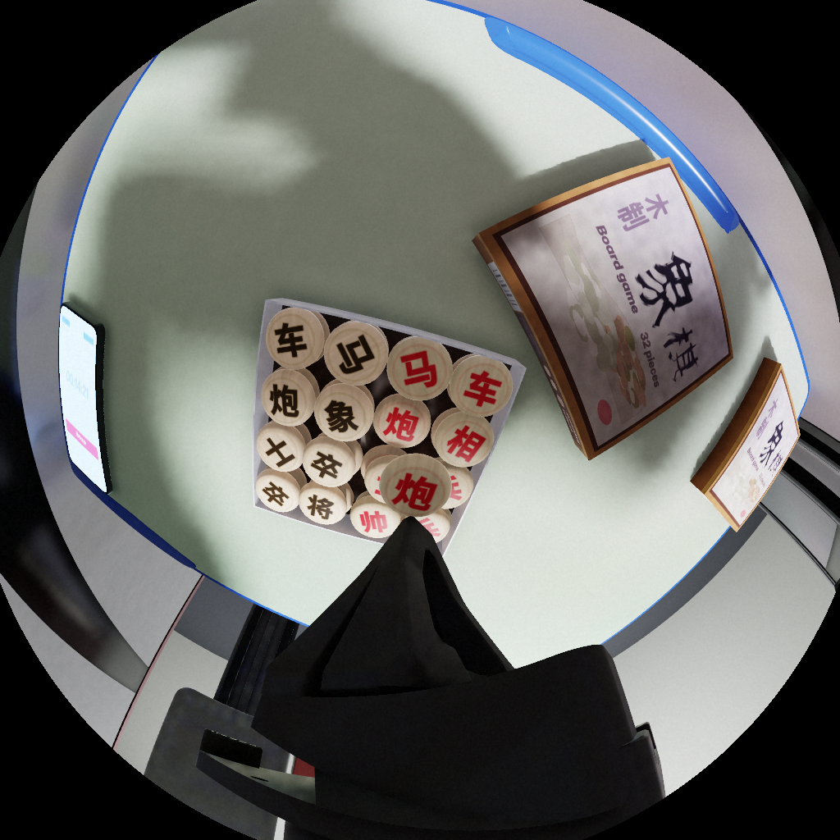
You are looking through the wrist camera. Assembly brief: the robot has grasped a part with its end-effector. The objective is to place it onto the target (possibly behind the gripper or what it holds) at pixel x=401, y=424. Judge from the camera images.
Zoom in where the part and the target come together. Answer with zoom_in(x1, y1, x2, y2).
zoom_in(350, 370, 520, 540)
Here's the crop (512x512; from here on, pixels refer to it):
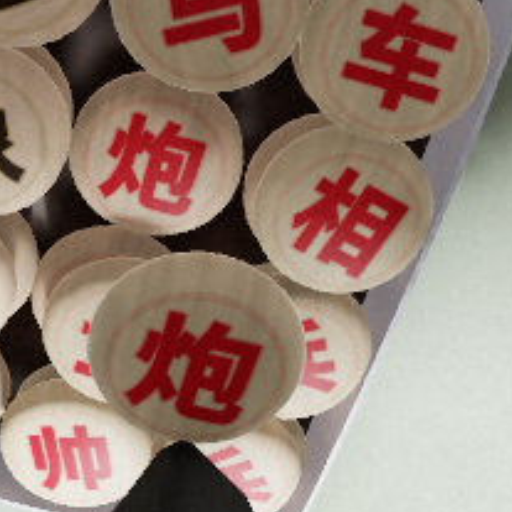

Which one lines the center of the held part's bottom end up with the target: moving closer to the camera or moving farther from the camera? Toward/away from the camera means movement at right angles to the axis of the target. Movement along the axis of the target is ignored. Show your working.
Leading end at (197, 332), target at (154, 165)
Gap along the axis ≈ 29.6 mm
Pushed straight on, it lands at (203, 224)
Its miss has a component of 52.7 px farther from the camera
Scale that way ≈ 5.92 px/mm
Offset = 52.7 / 5.92 = 8.9 mm
=> Closer

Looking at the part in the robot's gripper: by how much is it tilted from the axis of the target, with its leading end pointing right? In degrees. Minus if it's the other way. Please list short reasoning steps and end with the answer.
Leading end at (197, 332)
10 mm back along its center line: (194, 380)
If it were straight, that would be at (194, 380)
The difference has a component of 0.1 px right
At about 8.55 px/mm, that's 0.1 / 8.55 = 0.0 mm
Its rear end leans asin(0.0 / 10) = 0° that way
=> 0

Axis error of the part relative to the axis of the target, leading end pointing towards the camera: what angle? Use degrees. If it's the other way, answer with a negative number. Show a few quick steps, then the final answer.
If it were straight, the part would be seen about 34° from end-on
It's seen about 34° from end-on
Its rear end leans 34 - 34 = 0°
=> 0

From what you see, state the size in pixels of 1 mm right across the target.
6.7

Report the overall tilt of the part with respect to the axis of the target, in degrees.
0°
